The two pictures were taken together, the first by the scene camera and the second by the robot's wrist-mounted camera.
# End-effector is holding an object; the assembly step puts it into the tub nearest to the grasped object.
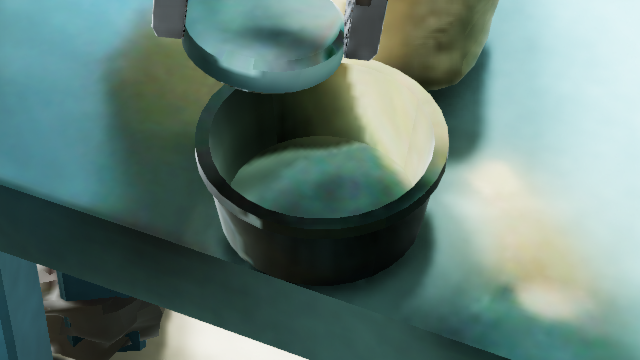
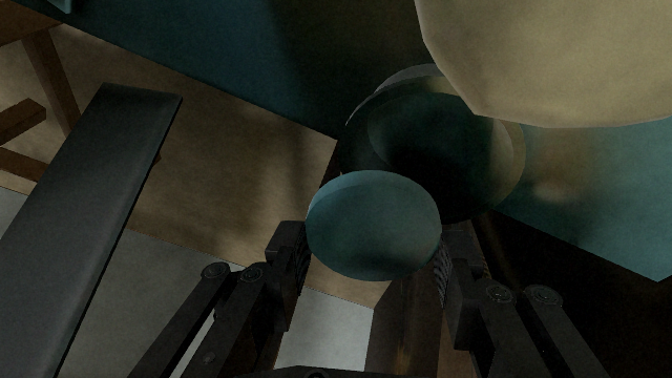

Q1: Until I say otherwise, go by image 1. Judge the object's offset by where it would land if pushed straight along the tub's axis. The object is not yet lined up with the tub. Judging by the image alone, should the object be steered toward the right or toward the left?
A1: Toward the right

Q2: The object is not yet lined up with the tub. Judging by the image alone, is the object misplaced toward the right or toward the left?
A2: Toward the left

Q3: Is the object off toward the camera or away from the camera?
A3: away from the camera

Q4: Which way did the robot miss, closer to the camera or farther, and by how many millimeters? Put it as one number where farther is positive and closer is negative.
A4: +1.0 mm

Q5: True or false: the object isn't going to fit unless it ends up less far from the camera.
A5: True

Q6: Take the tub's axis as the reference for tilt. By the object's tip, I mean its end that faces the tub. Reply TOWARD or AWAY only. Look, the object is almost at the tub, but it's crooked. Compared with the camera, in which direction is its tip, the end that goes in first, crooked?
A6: TOWARD

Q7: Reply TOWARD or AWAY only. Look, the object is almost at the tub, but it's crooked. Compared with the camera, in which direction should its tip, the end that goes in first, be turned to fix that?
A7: AWAY

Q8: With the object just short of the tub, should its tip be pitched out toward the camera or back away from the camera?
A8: Back away from the camera

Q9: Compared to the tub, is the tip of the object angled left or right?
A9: Left.
